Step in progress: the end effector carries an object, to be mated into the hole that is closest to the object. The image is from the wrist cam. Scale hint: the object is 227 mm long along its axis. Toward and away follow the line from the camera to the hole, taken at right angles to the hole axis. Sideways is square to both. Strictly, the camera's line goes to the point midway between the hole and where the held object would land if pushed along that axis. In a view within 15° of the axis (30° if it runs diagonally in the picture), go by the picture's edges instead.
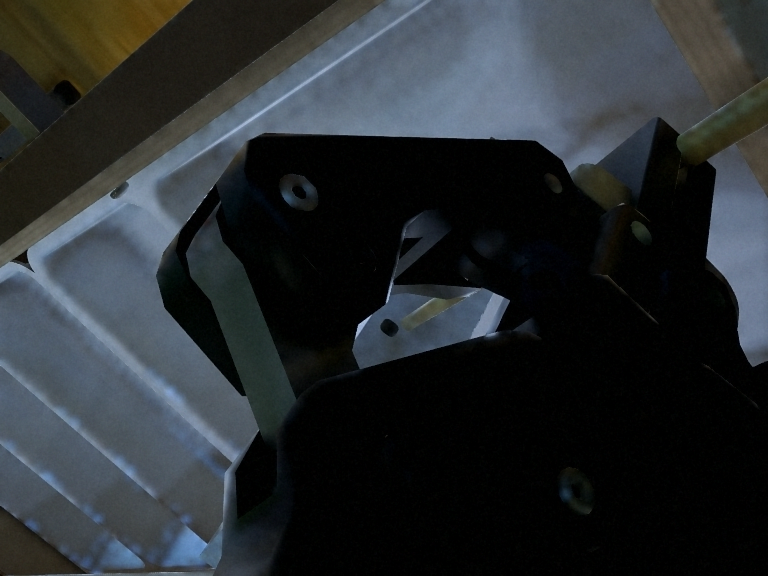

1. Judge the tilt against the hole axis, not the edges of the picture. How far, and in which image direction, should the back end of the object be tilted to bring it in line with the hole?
10° to the left
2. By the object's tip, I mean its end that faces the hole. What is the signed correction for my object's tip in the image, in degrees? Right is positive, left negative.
10°
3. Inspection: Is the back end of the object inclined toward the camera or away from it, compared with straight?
The back end is inclined 6° toward the camera.
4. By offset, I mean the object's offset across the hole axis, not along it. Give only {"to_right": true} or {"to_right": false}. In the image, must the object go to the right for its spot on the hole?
{"to_right": false}
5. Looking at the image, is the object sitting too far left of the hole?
No
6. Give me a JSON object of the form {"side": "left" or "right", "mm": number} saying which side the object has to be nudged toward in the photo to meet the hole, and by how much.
{"side": "left", "mm": 3.4}
